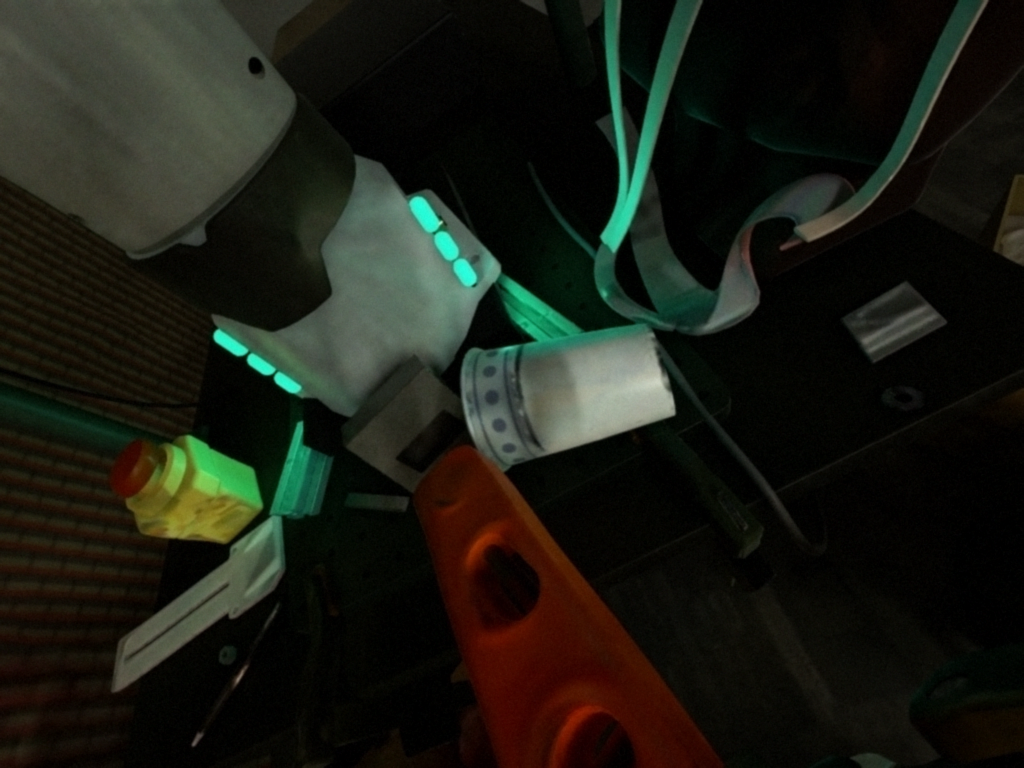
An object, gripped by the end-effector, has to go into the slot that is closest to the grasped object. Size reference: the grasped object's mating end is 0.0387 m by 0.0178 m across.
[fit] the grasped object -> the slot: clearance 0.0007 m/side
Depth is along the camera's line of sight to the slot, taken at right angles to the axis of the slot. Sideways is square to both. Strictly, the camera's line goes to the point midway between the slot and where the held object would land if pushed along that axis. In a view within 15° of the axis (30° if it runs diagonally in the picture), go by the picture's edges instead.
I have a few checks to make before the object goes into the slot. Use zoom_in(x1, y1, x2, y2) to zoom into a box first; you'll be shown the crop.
zoom_in(300, 310, 740, 750)
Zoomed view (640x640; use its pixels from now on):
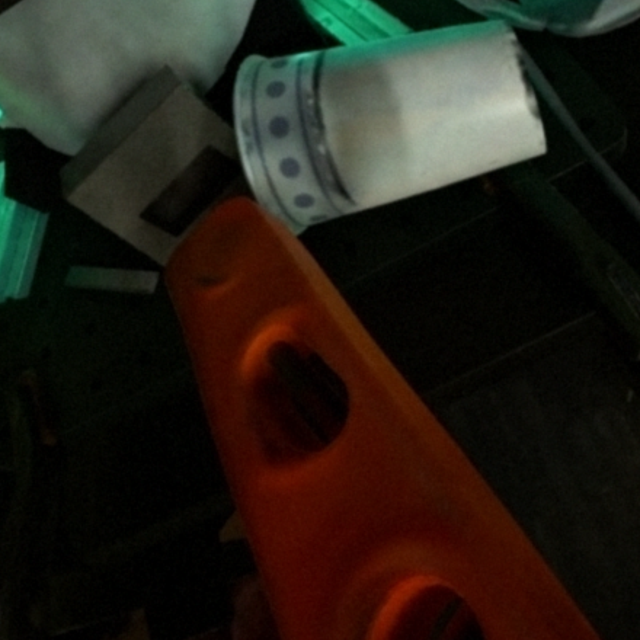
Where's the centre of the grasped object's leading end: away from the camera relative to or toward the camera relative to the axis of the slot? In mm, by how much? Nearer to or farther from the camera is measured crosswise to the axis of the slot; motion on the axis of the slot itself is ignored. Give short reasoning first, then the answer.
Leading end at [217, 234], slot at [192, 191]
Gap along the axis ≈ 34.9 mm
Pushed straight in, it lands at [192, 190]
Its miss has a component of 1.2 px toward the camera
Scale that way ≈ 2.25 px/mm
Offset = 1.2 / 2.25 = 0.5 mm
Answer: toward, 0.5 mm
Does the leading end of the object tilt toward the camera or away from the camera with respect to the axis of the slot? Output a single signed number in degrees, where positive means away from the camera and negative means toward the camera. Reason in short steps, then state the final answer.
If it were straight, the object would be seen about 34° from end-on
It's seen about 36° from end-on
Its back end leans 36 - 34 = 2° away from the camera, so its leading end points toward the camera
Answer: -2
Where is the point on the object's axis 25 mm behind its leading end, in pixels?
[240, 277]
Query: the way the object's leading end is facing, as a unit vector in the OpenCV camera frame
[-0.40, -0.34, 0.85]
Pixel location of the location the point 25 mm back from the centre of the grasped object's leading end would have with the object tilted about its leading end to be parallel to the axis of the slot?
[240, 276]
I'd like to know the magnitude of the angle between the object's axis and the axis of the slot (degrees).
1 degree
